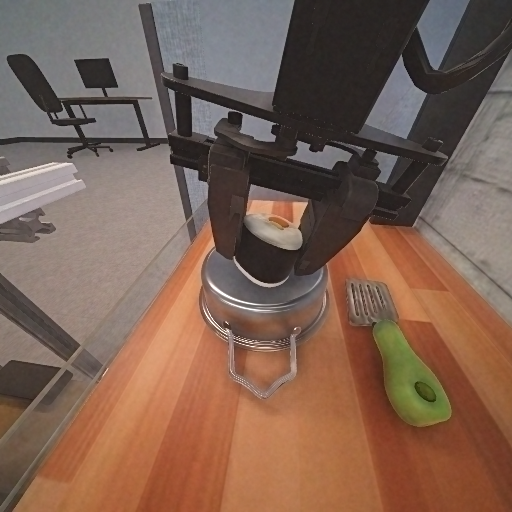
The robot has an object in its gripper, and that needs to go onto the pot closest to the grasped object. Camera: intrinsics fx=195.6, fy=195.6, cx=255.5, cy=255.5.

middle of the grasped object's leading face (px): (261, 264)
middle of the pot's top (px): (264, 259)
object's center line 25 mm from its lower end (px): (274, 227)
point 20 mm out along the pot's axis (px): (264, 234)
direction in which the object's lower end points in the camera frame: [-0.24, 0.79, 0.56]
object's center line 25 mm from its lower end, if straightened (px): (262, 227)
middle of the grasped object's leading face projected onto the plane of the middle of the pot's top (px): (261, 275)
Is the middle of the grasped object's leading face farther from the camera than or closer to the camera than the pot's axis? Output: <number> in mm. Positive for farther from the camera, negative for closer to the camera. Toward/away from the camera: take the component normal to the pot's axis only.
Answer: -16.2
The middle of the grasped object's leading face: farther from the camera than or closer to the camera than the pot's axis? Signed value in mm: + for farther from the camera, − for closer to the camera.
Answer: -16.2
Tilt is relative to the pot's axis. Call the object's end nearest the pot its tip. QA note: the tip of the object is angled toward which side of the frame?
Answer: Left
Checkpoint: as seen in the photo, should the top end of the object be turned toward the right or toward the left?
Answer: left
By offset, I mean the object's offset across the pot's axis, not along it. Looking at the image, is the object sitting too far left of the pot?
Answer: Yes
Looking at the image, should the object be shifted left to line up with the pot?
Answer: No
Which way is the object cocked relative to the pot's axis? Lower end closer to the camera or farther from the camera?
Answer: closer
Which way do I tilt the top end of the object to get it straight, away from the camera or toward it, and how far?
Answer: Toward the camera, 4 degrees
